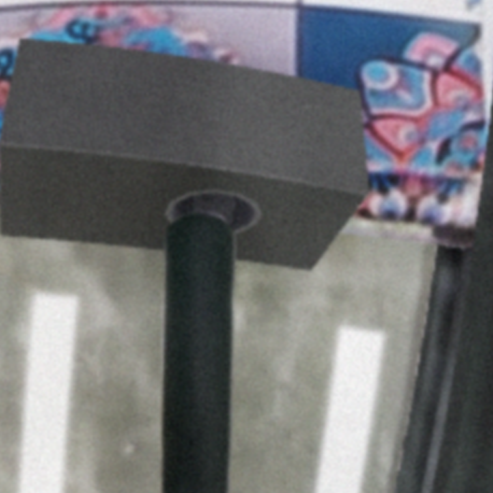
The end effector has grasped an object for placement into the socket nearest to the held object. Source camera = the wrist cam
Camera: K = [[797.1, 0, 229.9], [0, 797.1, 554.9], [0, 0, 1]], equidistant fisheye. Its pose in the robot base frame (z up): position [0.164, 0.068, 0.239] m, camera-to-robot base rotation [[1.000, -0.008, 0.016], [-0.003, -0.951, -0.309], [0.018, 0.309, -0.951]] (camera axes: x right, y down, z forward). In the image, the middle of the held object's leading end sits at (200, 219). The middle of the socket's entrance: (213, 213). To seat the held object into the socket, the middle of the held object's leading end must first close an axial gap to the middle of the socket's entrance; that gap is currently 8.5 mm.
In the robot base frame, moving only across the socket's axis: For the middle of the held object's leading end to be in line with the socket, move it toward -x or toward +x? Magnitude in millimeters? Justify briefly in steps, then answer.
Move to the right ≈ 2.5 mm, along [1.00, -0.03, -0.01]
Move away from the viewer ≈ 10.7 mm, along [-0.03, -0.45, -0.89]
x: 2.5 × 1.0 + 10.7 × -0.03 = 2.2 mm
Answer: +x, 2.2 mm

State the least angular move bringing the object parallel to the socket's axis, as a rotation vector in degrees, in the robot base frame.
[0, 0, 0]

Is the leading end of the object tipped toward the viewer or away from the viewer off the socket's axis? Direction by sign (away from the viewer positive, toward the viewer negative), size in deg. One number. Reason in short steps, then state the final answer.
Leading end at (200, 219)
30 mm back along its center line: (196, 359)
If it were straight, that would be at (196, 360)
The difference has a component of 0.5 px toward the viewer
At about 2.18 px/mm, that's 0.5 / 2.18 = 0.2 mm
Its rear end leans asin(0.2 / 30) = 0° that way
Answer: 0

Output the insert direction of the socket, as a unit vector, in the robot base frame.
[0.02, 0.89, -0.45]

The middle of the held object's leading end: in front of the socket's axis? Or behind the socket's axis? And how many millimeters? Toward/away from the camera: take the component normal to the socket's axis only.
in front, 10.7 mm

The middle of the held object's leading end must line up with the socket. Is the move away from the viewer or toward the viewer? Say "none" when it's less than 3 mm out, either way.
away

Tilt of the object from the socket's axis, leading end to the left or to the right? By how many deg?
0°

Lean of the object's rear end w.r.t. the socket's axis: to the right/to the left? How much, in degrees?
0°
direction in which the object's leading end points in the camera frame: [0.01, -0.99, 0.16]
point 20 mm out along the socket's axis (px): (211, 296)
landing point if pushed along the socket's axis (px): (201, 184)
